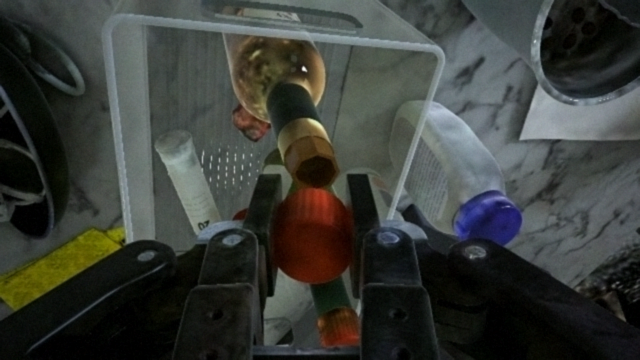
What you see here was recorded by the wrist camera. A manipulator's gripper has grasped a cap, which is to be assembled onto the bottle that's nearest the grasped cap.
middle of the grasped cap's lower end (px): [312, 218]
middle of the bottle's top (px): [315, 173]
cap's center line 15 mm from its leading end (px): [313, 246]
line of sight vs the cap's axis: 31.7°
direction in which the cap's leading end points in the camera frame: [-0.02, -0.45, 0.89]
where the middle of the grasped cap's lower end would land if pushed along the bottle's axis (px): [296, 170]

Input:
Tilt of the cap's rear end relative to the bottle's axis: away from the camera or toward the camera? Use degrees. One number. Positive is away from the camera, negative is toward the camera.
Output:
-13.0

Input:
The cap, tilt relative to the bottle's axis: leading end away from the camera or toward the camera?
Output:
away

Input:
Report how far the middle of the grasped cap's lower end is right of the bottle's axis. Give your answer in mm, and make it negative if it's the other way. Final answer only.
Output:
-6

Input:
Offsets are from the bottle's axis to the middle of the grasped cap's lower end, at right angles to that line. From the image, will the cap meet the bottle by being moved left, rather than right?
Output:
No

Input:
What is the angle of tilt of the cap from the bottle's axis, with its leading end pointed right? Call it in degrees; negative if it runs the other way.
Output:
8.5

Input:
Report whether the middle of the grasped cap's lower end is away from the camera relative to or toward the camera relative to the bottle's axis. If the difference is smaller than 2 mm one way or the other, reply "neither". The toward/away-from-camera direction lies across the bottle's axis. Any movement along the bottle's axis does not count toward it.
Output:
toward

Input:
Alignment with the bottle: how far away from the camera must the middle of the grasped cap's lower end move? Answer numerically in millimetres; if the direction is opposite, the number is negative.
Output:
4
